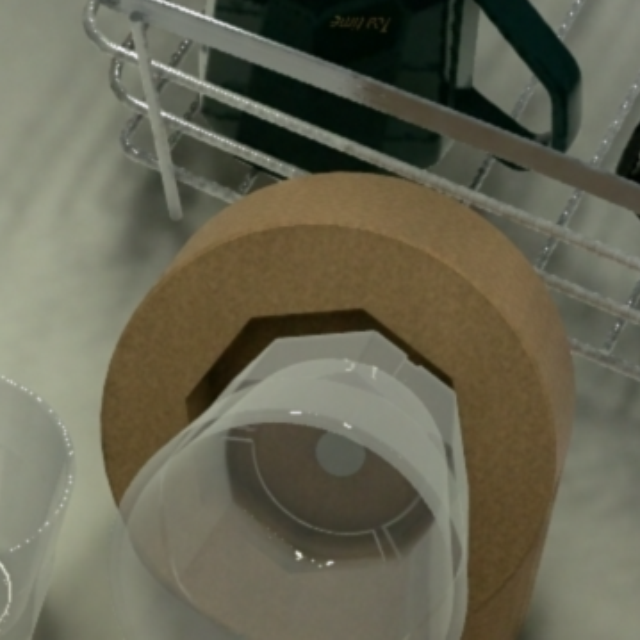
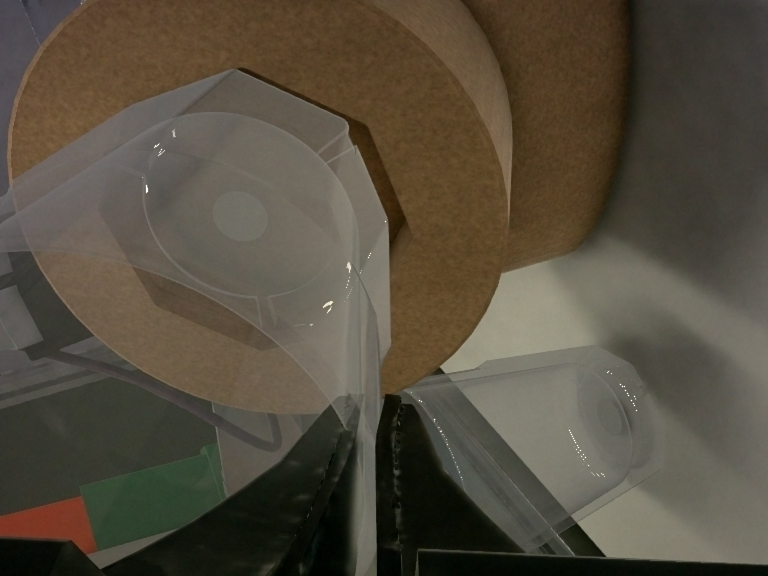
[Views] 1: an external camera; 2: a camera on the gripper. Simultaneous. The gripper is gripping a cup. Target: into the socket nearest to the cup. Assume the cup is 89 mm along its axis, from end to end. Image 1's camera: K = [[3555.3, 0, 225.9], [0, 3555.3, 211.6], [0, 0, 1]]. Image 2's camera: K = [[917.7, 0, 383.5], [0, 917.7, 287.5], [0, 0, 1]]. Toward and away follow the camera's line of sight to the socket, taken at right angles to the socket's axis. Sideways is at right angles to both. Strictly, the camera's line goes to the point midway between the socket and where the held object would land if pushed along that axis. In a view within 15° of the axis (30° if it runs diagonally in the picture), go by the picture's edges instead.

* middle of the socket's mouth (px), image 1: (325, 442)
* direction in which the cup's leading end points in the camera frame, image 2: [0.11, -0.53, 0.84]
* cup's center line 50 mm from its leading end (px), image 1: (311, 520)
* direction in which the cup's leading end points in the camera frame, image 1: [0.18, -0.29, 0.94]
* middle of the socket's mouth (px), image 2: (252, 222)
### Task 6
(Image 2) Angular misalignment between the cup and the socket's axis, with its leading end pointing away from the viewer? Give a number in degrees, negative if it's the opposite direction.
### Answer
1
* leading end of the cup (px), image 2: (244, 208)
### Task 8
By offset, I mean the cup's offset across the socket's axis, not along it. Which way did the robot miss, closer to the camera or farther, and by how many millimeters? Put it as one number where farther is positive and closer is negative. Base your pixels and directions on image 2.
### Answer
-3.9 mm
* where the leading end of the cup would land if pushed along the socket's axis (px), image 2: (246, 204)
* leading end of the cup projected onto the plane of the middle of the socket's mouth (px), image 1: (344, 444)
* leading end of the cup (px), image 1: (342, 447)
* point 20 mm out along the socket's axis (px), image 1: (311, 468)
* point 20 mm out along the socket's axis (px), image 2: (229, 268)
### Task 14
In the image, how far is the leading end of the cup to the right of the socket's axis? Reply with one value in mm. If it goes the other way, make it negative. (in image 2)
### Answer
-3.2
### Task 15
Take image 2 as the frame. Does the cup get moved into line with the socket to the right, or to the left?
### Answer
right
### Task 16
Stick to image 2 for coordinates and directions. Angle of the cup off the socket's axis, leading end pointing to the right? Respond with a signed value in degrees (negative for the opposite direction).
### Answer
-1
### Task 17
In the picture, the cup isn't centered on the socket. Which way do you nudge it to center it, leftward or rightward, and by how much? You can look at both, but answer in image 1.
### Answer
Leftward, 4.6 mm
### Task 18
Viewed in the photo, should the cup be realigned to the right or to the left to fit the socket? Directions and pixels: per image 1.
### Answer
Left
